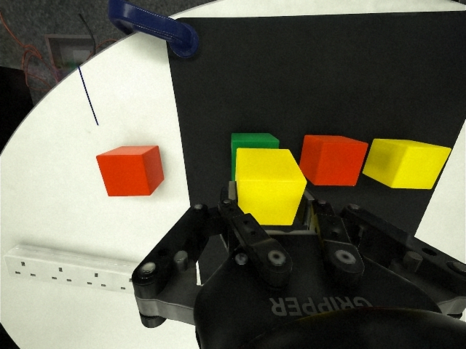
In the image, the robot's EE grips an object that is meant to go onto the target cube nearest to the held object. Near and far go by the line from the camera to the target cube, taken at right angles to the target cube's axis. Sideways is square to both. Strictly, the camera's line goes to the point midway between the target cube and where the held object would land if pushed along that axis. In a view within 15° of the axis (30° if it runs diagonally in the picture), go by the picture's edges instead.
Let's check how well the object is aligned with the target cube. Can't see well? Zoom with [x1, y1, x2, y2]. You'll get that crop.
[210, 100, 320, 210]
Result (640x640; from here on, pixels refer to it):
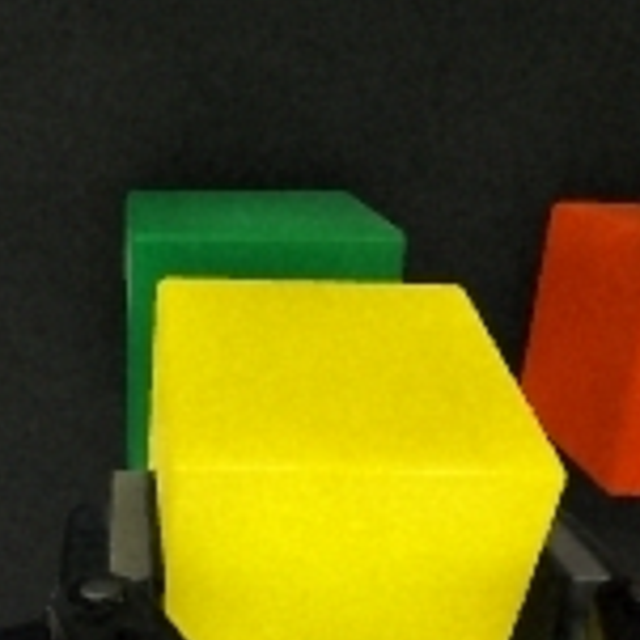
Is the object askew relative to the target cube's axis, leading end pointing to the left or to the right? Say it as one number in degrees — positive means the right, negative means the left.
+7
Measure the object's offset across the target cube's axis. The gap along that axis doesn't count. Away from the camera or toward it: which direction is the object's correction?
Toward the camera.
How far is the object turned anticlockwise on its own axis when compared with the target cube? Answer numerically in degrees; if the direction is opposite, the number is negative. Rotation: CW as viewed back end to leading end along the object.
-1
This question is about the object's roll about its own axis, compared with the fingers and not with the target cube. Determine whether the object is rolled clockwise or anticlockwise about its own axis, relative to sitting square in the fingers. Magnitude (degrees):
1° clockwise
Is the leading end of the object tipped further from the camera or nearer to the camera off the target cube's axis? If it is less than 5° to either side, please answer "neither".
Nearer
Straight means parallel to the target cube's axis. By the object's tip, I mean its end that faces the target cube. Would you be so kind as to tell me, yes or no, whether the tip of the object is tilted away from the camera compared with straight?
No
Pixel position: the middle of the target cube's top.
[262, 365]
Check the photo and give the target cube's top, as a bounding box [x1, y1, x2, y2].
[128, 231, 409, 488]
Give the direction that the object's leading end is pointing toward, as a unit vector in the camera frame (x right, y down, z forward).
[-0.01, -0.59, 0.81]
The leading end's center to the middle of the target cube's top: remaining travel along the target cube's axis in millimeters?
13.6 mm
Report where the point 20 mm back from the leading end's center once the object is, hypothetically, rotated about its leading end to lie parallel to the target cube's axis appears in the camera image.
[313, 449]
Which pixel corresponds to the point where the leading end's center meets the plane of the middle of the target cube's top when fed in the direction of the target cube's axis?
[280, 379]
